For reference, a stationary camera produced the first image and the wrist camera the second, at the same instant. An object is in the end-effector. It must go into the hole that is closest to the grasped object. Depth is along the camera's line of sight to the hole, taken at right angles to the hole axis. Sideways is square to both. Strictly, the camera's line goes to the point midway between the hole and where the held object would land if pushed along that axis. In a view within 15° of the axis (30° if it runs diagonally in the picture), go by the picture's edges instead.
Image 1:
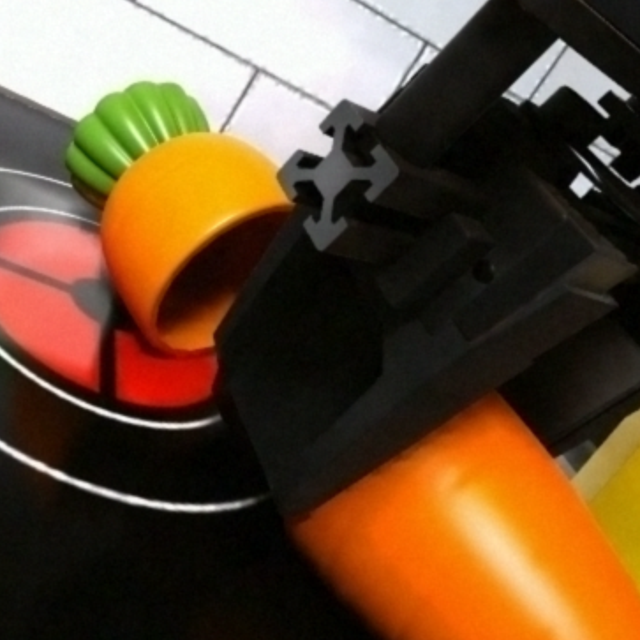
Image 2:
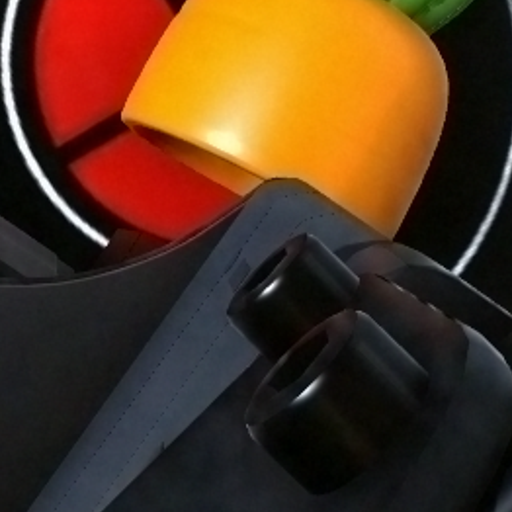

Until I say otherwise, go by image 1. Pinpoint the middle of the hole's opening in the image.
(240, 282)
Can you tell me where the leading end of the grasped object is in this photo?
(293, 350)
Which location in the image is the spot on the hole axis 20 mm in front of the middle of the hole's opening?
(307, 372)
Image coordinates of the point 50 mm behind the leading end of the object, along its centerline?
(532, 622)
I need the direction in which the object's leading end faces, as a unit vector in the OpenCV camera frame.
[-0.52, -0.47, 0.71]
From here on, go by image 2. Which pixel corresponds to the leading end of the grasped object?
(223, 297)
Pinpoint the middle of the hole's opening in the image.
(250, 187)
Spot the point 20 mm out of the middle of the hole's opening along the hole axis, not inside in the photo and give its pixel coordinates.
(176, 328)
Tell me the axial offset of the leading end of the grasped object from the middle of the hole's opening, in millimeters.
13.9 mm
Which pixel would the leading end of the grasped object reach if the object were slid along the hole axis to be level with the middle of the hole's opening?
(273, 201)
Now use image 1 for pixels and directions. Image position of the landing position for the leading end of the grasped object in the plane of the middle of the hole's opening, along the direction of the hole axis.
(248, 291)
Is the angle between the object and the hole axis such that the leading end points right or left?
left
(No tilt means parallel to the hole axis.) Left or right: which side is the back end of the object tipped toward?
Right
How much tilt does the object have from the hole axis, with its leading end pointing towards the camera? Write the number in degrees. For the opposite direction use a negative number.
-10
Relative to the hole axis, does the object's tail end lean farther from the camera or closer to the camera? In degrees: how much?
closer, 10°
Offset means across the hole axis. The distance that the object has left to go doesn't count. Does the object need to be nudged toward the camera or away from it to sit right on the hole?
Toward it
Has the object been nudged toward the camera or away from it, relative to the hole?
Away from it
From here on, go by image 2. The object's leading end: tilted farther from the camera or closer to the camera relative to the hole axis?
farther
